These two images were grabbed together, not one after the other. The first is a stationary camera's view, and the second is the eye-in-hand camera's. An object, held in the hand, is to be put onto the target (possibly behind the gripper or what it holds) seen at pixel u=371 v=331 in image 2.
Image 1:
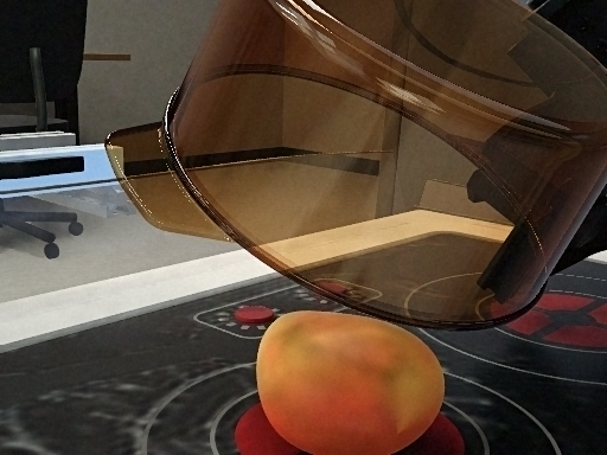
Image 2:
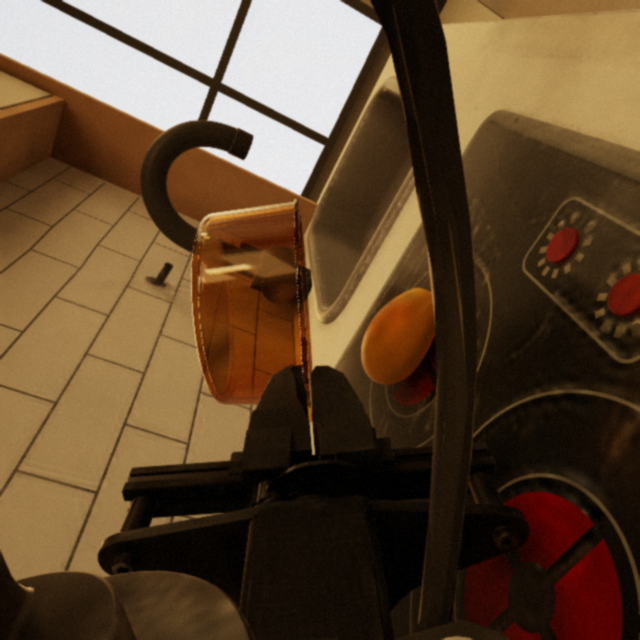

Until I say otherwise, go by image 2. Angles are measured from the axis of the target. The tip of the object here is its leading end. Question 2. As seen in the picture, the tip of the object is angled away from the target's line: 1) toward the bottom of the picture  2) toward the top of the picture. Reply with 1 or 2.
2

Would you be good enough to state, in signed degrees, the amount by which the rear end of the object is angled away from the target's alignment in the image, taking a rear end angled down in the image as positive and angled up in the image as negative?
+26°

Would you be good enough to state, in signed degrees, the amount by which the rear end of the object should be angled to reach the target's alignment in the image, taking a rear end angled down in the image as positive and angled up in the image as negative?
-26°

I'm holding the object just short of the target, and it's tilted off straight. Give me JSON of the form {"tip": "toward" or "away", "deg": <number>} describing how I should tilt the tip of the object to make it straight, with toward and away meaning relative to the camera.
{"tip": "away", "deg": 15}
